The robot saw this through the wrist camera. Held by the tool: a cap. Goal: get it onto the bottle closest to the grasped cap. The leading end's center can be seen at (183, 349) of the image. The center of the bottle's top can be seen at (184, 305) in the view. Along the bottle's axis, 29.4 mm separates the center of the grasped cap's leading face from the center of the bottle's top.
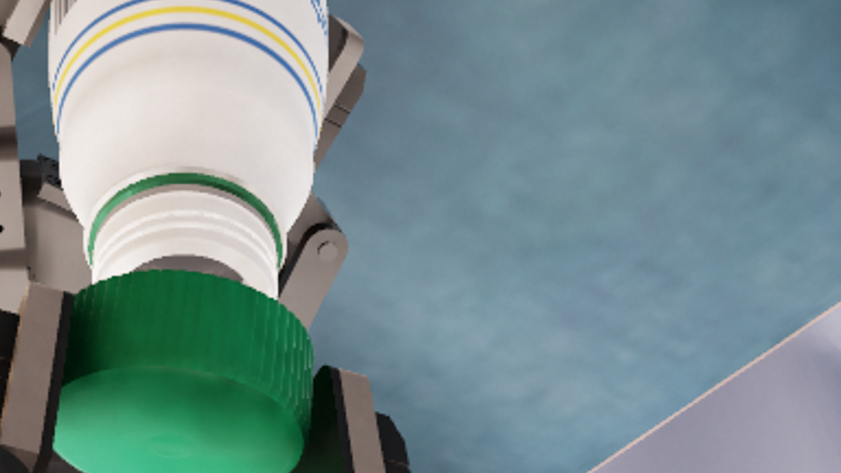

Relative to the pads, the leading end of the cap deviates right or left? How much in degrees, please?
0.3° left

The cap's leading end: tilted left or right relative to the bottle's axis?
Right

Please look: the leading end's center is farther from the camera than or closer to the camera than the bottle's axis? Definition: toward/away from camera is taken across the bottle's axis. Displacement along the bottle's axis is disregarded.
Closer

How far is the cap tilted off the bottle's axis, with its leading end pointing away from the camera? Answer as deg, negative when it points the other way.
-8.9

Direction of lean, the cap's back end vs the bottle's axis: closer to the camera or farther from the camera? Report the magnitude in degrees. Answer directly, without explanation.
8.9° farther
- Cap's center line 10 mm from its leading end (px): (177, 402)
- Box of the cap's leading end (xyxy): [52, 268, 314, 417]
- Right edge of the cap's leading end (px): (314, 361)
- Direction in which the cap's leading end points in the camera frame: [0.07, -0.83, 0.55]
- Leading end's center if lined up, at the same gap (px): (182, 427)
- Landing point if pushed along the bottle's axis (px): (186, 226)
